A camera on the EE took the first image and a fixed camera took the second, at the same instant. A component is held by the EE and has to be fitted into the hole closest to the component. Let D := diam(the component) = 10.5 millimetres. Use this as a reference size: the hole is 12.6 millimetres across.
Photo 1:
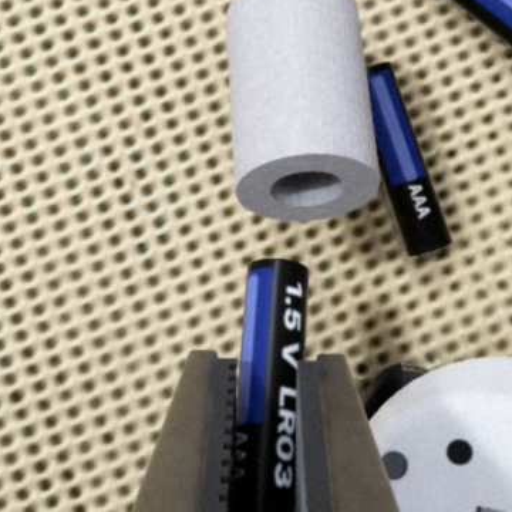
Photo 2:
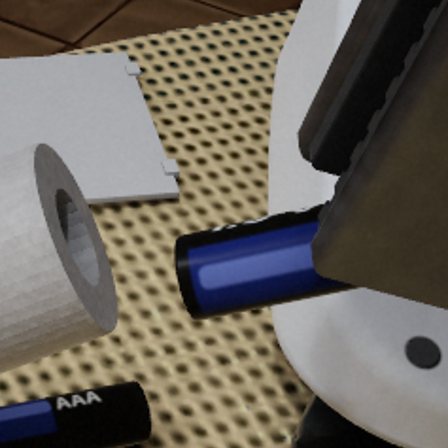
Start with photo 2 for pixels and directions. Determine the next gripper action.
Swing the component's back end 8.0° toward the top of the picture and 3.0° further from the camera, pivoting on its leading end. Shift the component 9.4 mm toward the top of the picture. Then guide it straight in.
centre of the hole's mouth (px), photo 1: (307, 189)
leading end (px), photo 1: (278, 266)
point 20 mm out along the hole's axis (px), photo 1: (317, 300)
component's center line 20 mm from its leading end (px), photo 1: (270, 385)
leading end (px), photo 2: (183, 279)
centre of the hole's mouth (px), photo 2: (77, 237)
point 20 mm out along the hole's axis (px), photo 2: (230, 178)
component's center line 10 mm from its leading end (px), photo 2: (264, 262)
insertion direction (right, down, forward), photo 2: [-0.91, 0.32, 0.25]
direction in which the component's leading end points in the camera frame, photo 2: [-0.94, 0.18, 0.28]
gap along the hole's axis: 10.4 mm
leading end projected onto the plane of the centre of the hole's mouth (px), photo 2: (105, 308)
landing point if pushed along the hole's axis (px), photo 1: (274, 211)
